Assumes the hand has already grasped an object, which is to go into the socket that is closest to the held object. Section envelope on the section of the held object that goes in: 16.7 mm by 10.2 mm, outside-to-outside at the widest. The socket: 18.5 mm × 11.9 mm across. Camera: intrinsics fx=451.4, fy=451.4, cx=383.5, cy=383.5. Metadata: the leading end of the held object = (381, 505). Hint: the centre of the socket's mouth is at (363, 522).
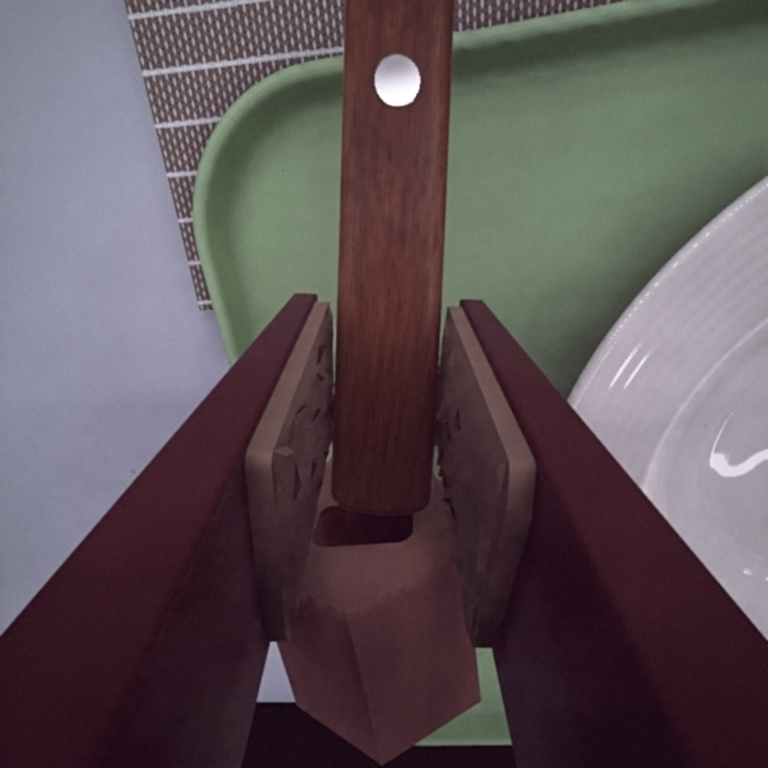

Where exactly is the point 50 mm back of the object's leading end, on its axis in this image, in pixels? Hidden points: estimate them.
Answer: (393, 194)

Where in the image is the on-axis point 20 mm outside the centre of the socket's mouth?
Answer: (344, 427)

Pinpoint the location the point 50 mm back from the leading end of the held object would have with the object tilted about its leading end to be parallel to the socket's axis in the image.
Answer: (325, 194)

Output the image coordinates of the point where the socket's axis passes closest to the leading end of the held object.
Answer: (358, 494)

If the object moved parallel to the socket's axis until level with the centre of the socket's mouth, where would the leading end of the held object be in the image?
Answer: (386, 534)

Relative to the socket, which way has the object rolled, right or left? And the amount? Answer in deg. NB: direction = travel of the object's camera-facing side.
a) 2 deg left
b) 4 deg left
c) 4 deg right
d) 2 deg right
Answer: c

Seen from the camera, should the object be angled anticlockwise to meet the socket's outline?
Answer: No

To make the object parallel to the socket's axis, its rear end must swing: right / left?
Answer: Left

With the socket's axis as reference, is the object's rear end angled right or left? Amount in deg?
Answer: Right, 11 deg

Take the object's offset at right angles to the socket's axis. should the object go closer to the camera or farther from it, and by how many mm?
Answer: farther from the camera, 4.7 mm

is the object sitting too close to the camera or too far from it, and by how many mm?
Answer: too close to the camera, 4.7 mm

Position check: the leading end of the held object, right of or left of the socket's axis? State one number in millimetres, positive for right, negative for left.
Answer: 3.7

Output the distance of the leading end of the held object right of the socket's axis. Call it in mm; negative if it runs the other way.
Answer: 3.7

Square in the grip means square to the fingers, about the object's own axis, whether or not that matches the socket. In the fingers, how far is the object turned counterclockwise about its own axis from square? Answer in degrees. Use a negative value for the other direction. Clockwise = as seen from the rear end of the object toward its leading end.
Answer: -1

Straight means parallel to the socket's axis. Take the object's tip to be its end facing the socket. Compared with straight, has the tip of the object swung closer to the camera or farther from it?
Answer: closer

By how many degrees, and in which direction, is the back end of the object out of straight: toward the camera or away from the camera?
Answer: 5°, away from the camera
